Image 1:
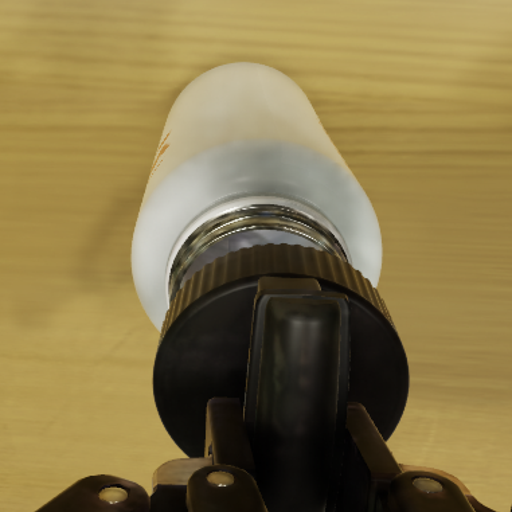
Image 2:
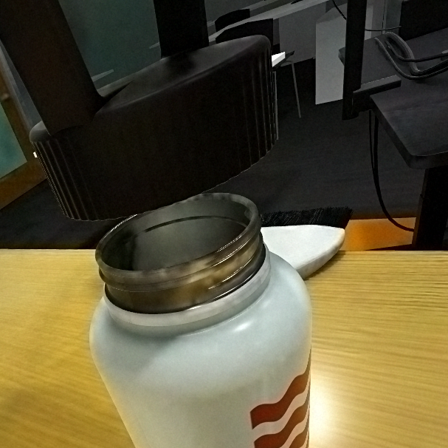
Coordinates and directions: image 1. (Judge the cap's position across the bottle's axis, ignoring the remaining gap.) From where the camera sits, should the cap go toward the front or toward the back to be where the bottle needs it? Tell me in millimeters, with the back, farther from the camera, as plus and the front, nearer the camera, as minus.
-3.1 mm

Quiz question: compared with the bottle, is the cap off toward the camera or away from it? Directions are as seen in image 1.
Away from it

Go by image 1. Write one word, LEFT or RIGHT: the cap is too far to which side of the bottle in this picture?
RIGHT

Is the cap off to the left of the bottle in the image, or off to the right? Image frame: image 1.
It's off to the right.
